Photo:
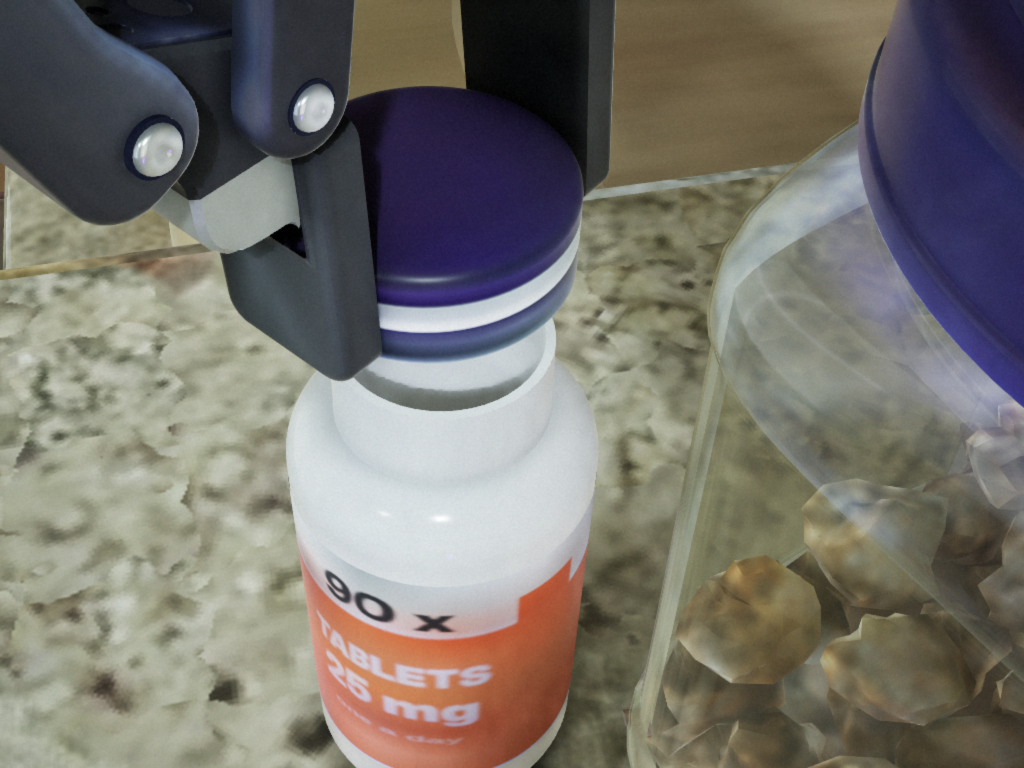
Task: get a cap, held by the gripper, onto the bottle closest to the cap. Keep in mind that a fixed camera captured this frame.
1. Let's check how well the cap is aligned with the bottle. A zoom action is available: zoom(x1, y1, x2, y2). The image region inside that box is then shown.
zoom(170, 40, 650, 520)
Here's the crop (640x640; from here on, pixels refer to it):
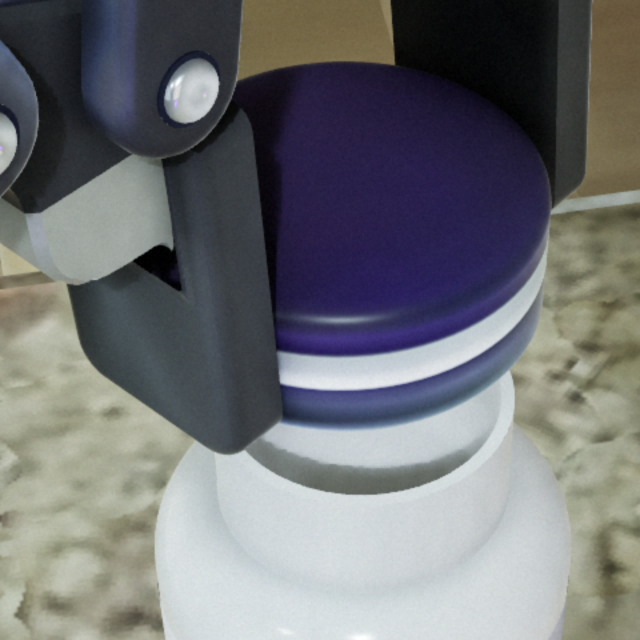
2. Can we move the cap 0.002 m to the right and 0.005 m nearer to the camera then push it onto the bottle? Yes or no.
No. That move goes the wrong way. Move the cap 0.002 m to the right and 0.005 m further from the camera. Then push it straight on.
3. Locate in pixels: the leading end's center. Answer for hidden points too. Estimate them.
(346, 291)
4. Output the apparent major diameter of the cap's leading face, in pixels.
394
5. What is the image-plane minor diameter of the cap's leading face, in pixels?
266
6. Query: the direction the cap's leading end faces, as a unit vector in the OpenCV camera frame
[-0.02, 0.67, 0.74]
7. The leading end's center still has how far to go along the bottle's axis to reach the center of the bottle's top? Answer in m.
0.019 m
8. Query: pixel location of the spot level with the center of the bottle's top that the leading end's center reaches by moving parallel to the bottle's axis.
(349, 422)
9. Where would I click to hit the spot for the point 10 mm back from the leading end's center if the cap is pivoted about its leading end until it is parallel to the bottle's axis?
(344, 213)
